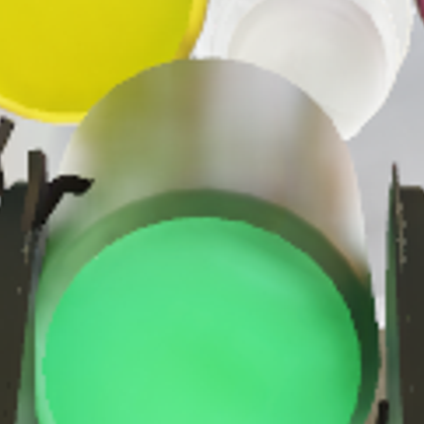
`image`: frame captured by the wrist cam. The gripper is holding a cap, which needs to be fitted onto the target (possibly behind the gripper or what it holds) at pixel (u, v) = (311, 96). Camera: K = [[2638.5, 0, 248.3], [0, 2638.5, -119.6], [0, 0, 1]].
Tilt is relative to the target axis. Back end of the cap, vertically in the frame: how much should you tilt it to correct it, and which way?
3°, up
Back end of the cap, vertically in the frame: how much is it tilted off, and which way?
3°, down
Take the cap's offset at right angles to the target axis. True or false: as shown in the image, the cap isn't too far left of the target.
False
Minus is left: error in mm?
-6.2 mm
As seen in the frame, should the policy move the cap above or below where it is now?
Above
